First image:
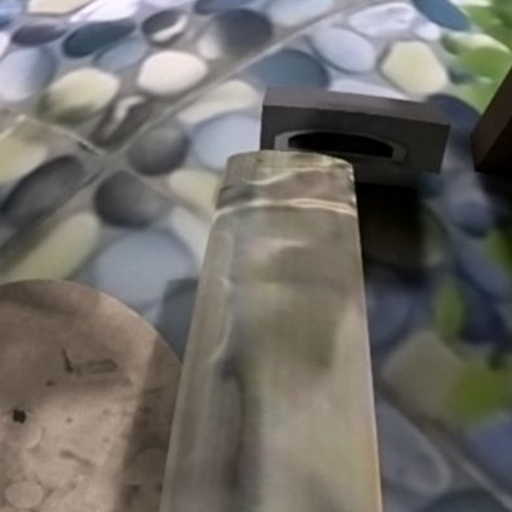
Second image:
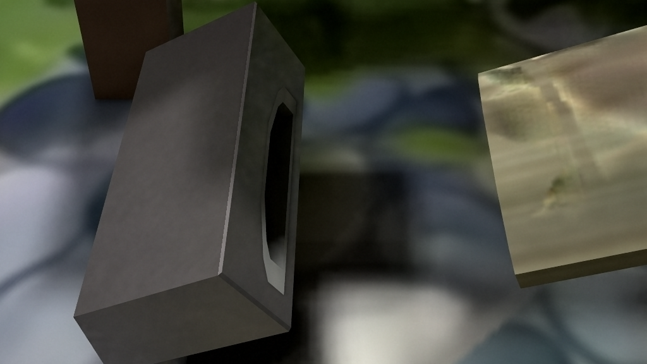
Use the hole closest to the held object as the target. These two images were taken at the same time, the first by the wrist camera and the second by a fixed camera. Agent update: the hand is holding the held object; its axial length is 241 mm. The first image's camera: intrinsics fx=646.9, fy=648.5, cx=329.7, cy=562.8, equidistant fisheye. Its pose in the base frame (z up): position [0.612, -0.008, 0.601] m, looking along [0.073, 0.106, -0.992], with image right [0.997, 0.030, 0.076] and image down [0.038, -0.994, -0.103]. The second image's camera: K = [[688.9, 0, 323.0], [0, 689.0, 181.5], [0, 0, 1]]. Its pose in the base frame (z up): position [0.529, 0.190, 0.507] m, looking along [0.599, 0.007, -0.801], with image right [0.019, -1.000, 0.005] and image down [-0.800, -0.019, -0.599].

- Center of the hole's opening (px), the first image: (341, 143)
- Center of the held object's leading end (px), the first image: (289, 161)
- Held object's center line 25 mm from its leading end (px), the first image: (287, 190)
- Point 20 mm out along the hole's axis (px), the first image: (343, 156)
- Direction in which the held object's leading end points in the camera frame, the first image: [-0.02, -0.87, 0.49]
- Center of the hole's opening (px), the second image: (278, 174)
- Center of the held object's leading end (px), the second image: (494, 163)
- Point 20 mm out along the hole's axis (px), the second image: (354, 148)
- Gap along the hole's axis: 51.4 mm
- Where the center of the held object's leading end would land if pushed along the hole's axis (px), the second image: (253, 237)
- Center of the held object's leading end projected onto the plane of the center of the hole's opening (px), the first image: (292, 124)
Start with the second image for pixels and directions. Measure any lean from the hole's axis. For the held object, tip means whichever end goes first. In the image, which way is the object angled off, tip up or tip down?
Tip up
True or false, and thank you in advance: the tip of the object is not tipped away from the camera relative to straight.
True
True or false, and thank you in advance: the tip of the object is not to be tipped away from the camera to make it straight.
False
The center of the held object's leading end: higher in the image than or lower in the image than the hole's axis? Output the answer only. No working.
Lower
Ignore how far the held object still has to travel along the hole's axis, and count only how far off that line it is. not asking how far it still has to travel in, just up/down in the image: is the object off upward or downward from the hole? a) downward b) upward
a
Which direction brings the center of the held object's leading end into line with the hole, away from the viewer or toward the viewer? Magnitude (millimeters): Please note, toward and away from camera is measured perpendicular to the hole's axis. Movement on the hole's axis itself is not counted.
20.0 mm away
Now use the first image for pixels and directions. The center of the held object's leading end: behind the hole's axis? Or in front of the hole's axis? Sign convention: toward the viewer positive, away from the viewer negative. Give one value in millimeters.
9.8
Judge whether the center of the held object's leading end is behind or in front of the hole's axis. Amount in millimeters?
9.8 mm in front
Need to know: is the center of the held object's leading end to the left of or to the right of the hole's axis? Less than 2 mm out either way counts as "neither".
Left
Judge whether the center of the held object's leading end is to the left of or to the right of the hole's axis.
Left
